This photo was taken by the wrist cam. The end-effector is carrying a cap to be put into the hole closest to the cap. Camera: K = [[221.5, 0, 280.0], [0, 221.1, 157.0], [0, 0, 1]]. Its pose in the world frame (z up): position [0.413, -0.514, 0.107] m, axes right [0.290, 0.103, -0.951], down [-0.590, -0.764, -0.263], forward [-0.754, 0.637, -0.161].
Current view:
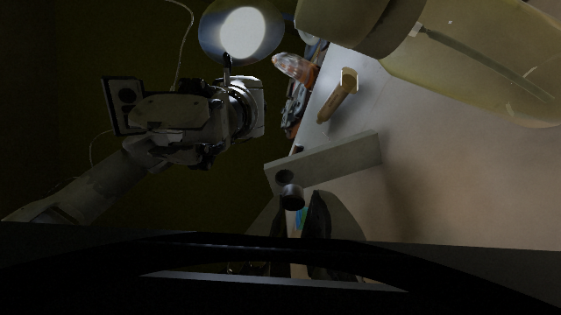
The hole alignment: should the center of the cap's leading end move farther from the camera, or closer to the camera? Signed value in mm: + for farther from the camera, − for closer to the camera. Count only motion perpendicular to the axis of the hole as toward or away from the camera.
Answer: +4.0

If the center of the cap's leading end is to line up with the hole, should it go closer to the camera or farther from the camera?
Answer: farther

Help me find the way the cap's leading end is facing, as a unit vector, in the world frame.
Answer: [-0.10, 0.99, 0.00]

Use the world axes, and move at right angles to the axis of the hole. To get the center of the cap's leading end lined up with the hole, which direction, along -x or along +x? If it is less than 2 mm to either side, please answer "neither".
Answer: -x

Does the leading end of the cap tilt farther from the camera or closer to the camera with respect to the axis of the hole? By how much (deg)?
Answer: 21 deg closer

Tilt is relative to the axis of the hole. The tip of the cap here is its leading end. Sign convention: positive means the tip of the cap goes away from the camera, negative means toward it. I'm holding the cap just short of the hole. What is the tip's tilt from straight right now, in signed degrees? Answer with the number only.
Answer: -21

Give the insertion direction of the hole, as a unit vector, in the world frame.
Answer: [-0.49, 0.87, 0.00]

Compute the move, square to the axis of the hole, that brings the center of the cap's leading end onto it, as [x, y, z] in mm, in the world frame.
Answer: [-4.7, -2.7, 1.9]

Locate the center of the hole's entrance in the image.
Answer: [284, 178]

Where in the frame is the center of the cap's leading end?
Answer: [292, 190]

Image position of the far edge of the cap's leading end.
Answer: [294, 197]

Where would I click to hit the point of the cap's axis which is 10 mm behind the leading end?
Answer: [292, 203]

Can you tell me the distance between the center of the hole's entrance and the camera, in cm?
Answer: 17.9 cm

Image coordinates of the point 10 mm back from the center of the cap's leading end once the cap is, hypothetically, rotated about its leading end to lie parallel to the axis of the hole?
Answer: [294, 199]

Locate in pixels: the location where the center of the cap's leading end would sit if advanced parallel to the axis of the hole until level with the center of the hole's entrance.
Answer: [289, 173]

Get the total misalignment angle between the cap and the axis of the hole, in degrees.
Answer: 23
